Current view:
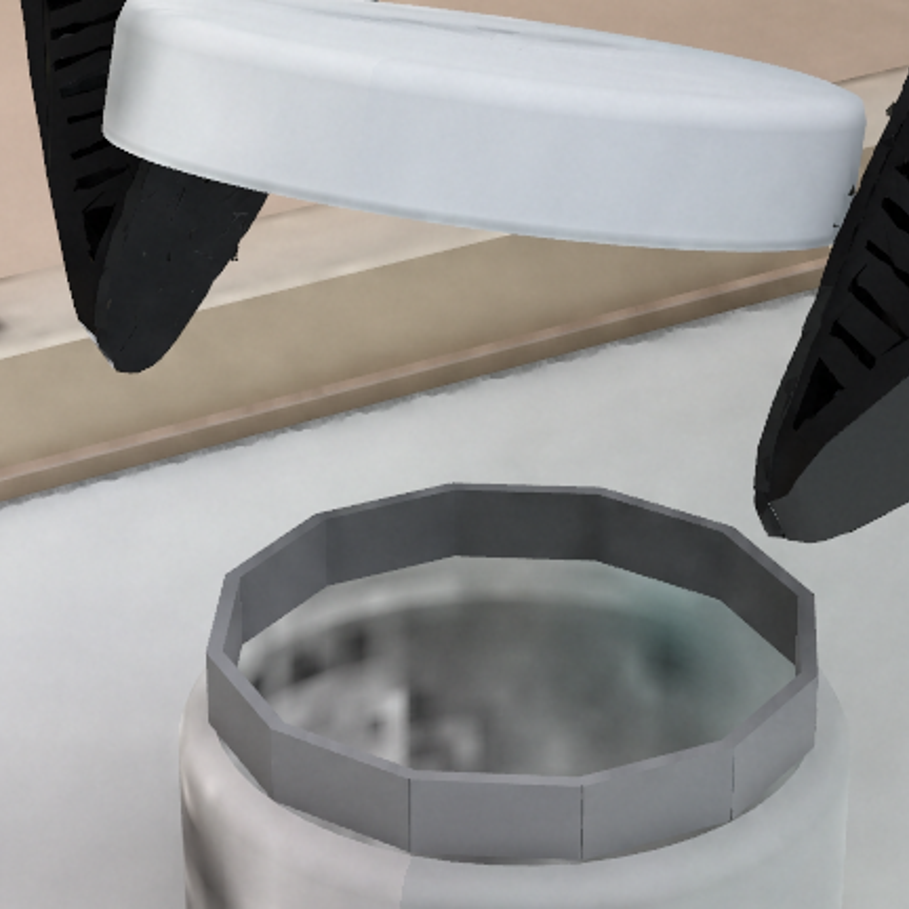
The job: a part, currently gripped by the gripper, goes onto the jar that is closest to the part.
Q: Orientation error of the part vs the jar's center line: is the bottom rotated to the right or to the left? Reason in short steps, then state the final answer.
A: Bottom at (472, 177)
10 mm back along its center line: (491, 53)
If it were straight, that would be at (473, 59)
The difference has a component of 17.7 px to the right
At about 12.79 px/mm, that's 17.7 / 12.79 = 1.4 mm
Its back end leans asin(1.4 / 10) = 8° that way, so its bottom points to the left
Final answer: Left
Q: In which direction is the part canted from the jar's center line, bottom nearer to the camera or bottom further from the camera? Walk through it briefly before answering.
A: If it were straight, the part would be seen about 67° from end-on
It's seen about 83° from end-on
Its back end leans 83 - 67 = 16° further from the camera, so its bottom points nearer to the camera
Final answer: Nearer
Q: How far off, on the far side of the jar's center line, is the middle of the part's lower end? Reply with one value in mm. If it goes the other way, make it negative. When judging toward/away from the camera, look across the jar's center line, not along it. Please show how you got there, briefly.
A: Bottom at (472, 177), jar at (512, 622)
Gap along the axis ≈ 43.8 mm
Pushed straight on, it lands at (470, 654)
Its miss has a component of 31.9 px nearer to the camera
Scale that way ≈ 5.85 px/mm
Offset = 31.9 / 5.85 = 5.5 mm
Final answer: -5.5
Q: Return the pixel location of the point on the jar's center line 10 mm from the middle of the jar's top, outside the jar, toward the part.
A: (513, 520)
